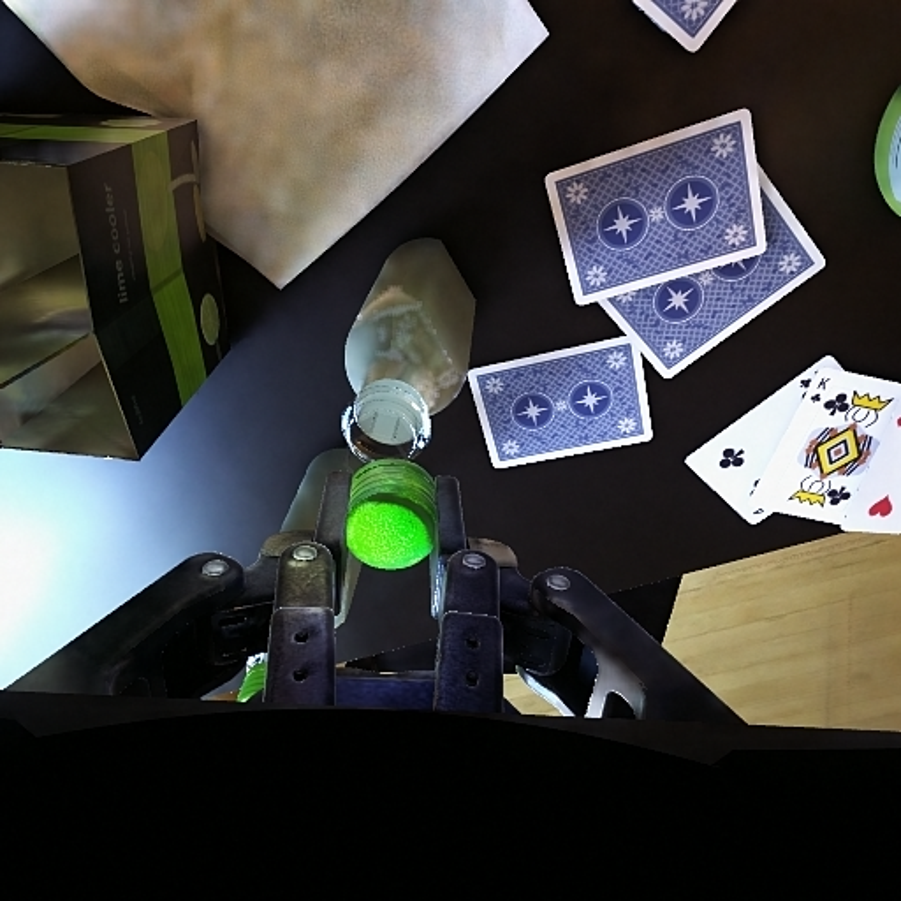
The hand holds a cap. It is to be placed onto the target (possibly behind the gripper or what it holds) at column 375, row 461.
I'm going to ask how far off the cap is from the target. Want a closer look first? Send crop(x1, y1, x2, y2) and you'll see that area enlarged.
crop(320, 400, 500, 580)
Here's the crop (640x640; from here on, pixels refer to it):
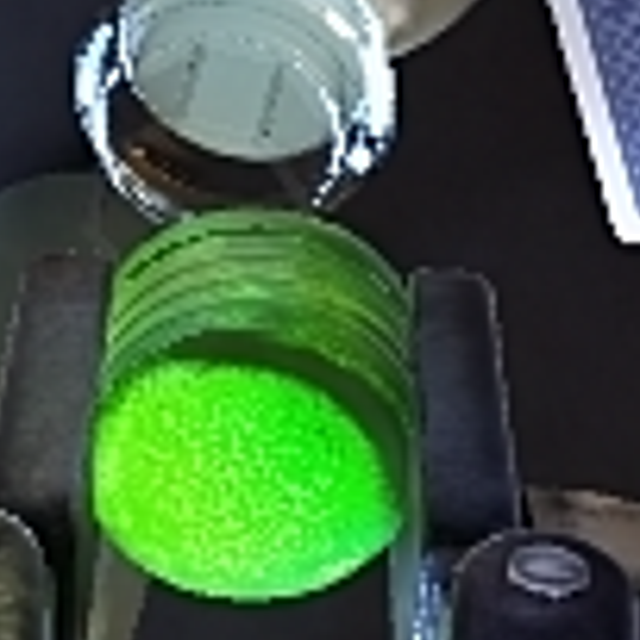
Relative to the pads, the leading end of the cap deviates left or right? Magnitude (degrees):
0°
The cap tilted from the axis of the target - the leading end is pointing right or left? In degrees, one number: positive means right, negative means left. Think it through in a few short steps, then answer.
Leading end at (256, 343)
10 mm back along its center line: (254, 414)
If it were straight, that would be at (237, 418)
The difference has a component of 14.3 px right
At about 13.11 px/mm, that's 14.3 / 13.11 = 1.1 mm
Its tail end leans asin(1.1 / 10) = 6° that way, so its leading end points left
Answer: -6
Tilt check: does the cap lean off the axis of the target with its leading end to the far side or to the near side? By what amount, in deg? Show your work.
Leading end at (256, 343)
10 mm back along its center line: (254, 414)
If it were straight, that would be at (237, 418)
The difference has a component of 7.8 px to the near side
At about 10.24 px/mm, that's 7.8 / 10.24 = 0.8 mm
Its tail end leans asin(0.8 / 10) = 5° that way, so its leading end points to the far side
Answer: far side, 5°
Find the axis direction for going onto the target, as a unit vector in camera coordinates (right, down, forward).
[0.07, -0.53, 0.85]
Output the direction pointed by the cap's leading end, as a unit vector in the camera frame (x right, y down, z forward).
[-0.05, -0.49, 0.87]
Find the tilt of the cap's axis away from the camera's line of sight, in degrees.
33°
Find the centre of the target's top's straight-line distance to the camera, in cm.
21.1 cm
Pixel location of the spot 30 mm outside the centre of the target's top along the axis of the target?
(131, 432)
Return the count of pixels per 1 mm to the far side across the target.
9.7
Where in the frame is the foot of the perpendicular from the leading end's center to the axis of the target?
(167, 317)
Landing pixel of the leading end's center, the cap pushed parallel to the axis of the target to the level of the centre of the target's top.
(282, 242)
